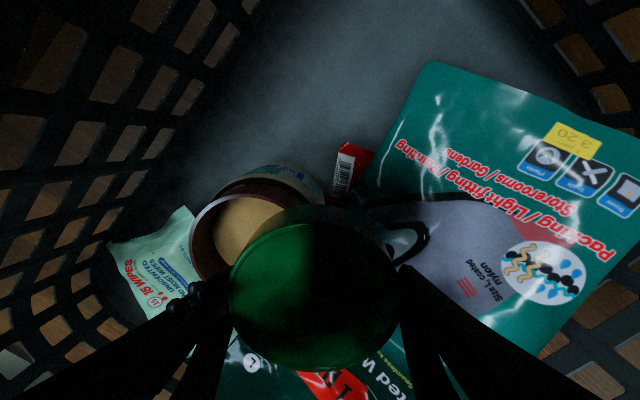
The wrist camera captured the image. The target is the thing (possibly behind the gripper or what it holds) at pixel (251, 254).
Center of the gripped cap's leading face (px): (315, 274)
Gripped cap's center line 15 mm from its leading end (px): (314, 296)
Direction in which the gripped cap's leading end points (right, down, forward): [0.02, -0.27, 0.96]
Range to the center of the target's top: 11.6 cm
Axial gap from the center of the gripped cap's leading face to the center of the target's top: 3.2 mm
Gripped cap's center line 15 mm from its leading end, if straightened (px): (313, 296)
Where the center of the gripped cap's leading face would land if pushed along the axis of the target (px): (316, 270)
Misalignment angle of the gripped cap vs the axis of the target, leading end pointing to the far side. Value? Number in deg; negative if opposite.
2
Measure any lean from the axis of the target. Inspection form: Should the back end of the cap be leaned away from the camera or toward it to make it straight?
The back end should be leaned 2° away from the camera.
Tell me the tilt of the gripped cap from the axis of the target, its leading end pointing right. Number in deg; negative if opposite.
0
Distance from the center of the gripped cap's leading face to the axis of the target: 30.9 mm
